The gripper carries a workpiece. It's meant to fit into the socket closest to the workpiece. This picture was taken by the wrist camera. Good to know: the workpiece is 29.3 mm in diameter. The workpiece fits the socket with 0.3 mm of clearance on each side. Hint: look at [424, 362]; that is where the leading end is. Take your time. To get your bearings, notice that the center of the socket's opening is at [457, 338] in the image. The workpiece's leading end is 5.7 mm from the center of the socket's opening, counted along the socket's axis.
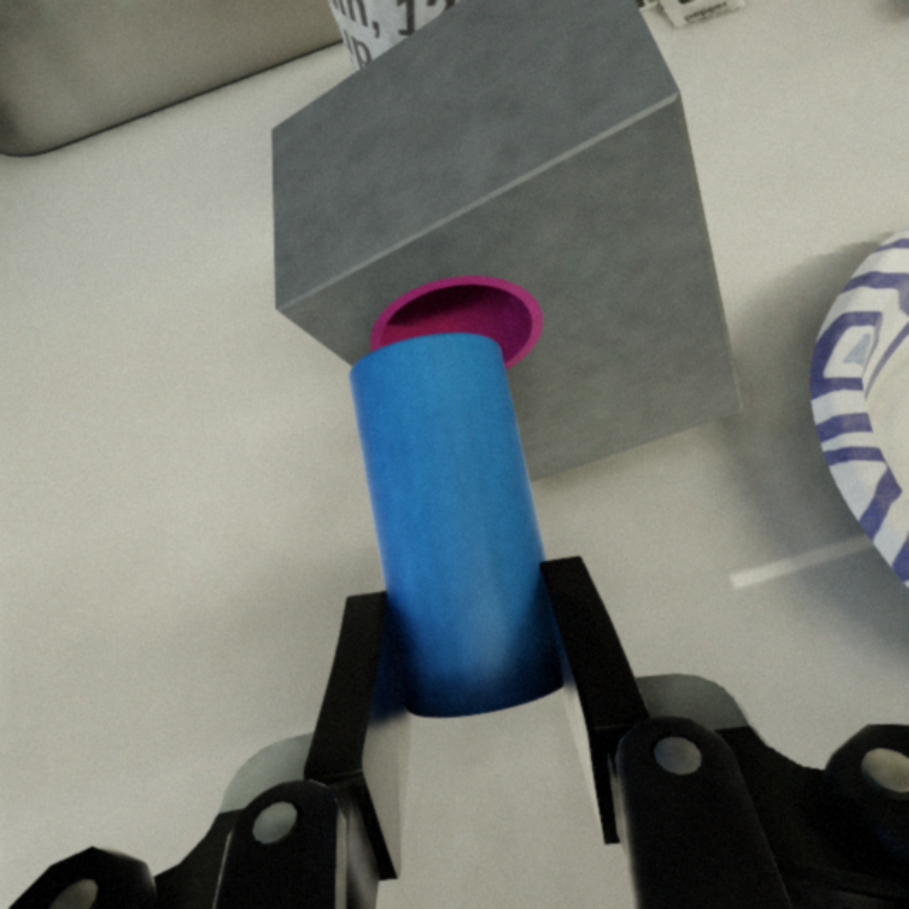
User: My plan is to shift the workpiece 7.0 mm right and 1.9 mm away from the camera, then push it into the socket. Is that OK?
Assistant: No. Tilt the workpiece's rear end 16 degrees towards the camera, pivoting on its leading end. Then make that move, and guide it straight in.
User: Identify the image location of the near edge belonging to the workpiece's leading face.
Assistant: [418, 334]
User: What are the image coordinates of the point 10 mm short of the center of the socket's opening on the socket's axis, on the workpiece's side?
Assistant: [465, 380]
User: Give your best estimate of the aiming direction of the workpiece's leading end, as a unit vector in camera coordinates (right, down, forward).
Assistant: [-0.19, -0.97, 0.17]
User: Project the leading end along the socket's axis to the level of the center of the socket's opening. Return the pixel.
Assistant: [420, 338]
